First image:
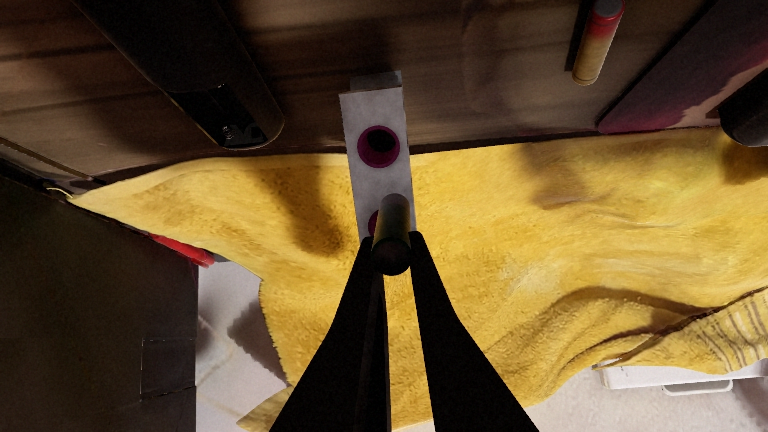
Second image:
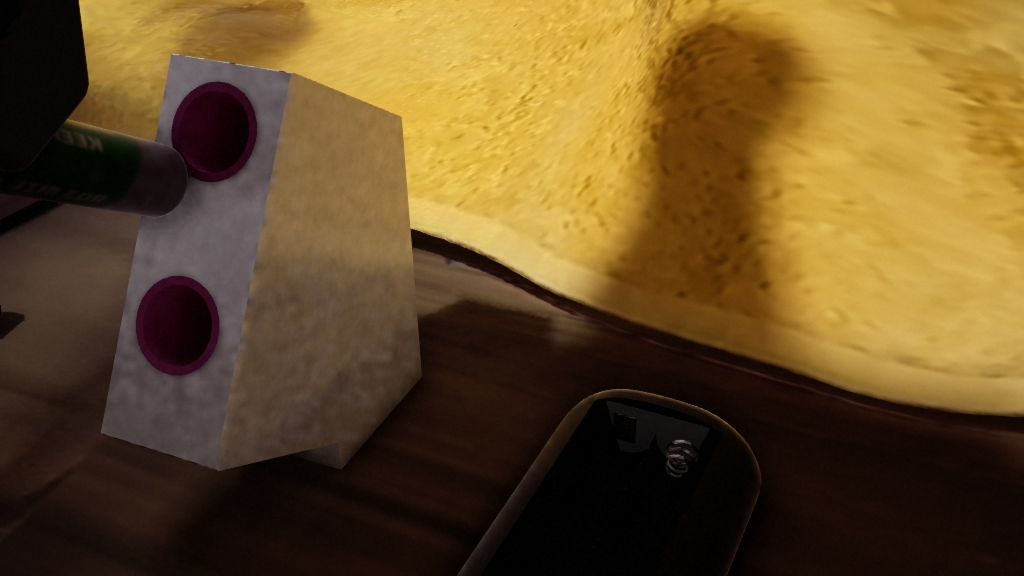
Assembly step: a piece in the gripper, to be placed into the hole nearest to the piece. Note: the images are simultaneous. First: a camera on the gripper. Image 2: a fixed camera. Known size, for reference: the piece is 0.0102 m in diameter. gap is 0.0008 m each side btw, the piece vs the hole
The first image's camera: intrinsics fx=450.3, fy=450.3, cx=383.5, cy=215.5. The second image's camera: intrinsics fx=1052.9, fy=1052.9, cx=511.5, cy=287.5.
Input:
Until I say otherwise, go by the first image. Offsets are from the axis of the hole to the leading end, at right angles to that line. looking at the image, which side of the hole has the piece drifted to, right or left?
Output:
right

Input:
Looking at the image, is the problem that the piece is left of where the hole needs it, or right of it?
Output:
It's right of it.

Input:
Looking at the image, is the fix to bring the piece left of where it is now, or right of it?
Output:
The fix is to bring it left.

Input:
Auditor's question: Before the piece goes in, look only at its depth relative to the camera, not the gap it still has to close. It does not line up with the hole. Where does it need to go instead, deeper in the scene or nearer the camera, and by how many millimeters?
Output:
Deeper in the scene, 8.9 mm

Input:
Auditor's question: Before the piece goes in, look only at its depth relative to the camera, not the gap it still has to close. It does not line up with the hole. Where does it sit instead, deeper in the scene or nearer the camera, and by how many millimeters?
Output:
Nearer the camera, 8.9 mm
